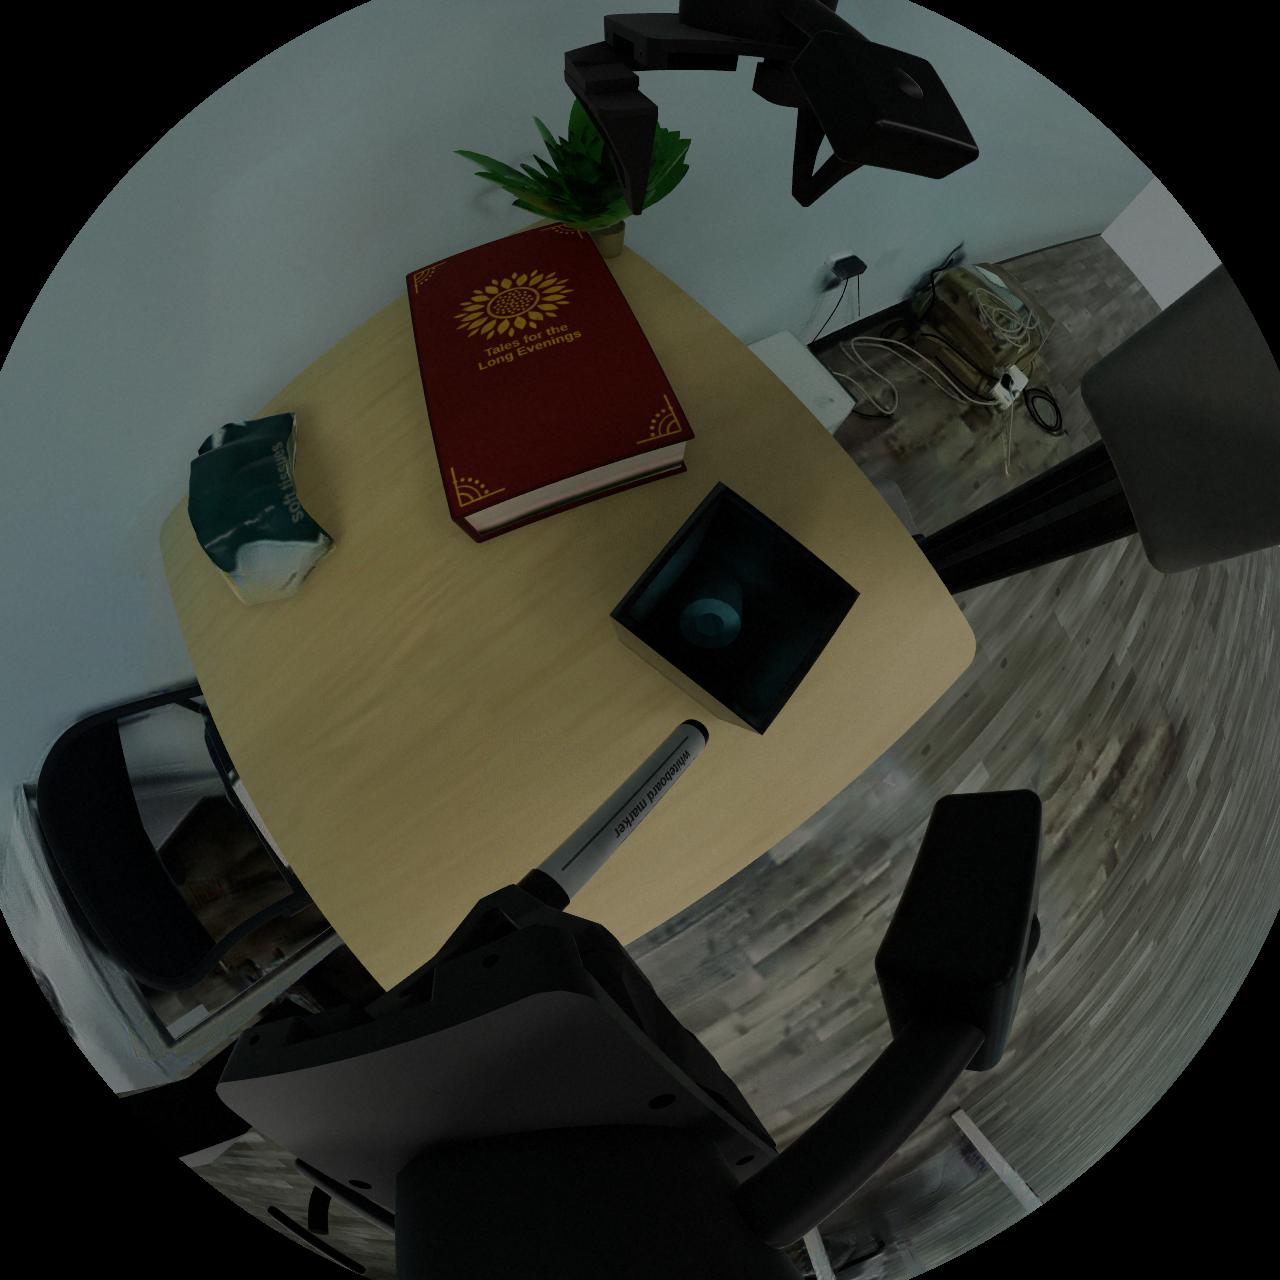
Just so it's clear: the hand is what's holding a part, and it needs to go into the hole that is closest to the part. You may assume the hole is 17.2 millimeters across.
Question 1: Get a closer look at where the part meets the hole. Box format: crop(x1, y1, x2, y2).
crop(520, 530, 850, 860)
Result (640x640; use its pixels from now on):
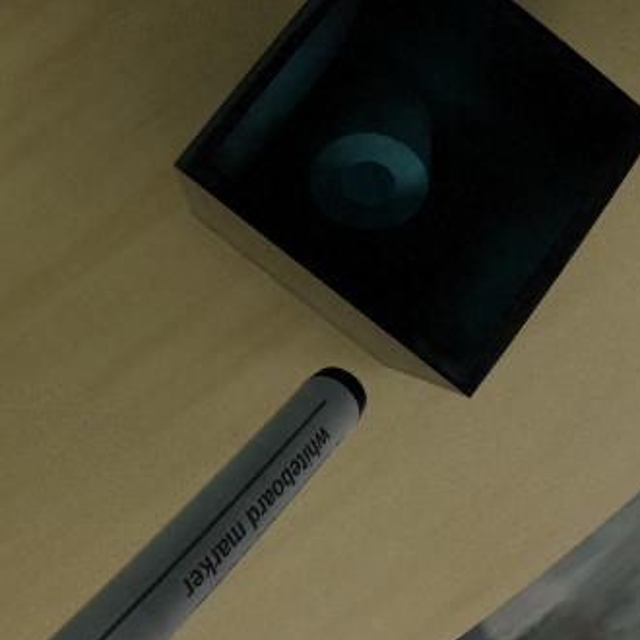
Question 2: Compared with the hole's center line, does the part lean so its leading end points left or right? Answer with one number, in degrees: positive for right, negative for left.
22
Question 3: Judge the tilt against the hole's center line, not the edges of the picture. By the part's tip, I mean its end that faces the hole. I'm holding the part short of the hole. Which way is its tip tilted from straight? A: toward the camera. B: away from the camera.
B
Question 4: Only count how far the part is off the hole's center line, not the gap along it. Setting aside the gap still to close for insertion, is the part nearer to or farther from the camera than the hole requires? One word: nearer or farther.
nearer
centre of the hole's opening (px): [368, 183]
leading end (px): [341, 390]
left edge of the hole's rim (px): [341, 179]
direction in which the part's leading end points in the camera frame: [0.55, -0.39, 0.74]
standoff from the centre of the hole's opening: 90.7 mm
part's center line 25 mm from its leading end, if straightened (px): [328, 471]
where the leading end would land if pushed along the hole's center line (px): [373, 177]
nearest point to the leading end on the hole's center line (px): [335, 396]
